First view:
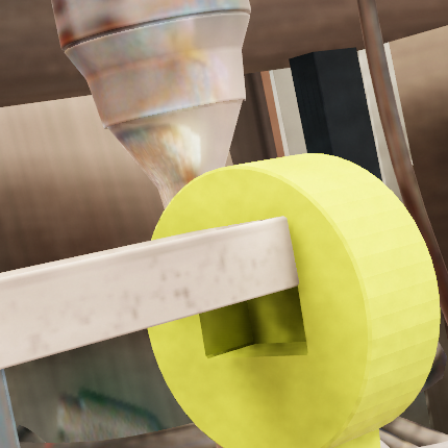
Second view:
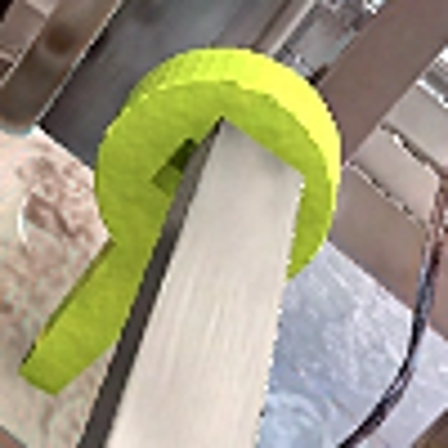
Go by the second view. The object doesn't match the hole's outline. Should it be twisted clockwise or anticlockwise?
clockwise

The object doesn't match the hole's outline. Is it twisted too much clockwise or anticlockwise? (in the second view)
anticlockwise

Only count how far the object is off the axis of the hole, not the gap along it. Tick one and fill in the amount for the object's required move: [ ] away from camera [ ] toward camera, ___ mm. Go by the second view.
Away from camera, 11.5 mm

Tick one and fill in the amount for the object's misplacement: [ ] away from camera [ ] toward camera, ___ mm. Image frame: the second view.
Toward camera, 11.5 mm

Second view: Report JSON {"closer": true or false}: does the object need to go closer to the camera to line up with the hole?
{"closer": false}

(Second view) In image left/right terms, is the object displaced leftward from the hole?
No

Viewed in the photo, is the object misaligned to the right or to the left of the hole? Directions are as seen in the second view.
Right
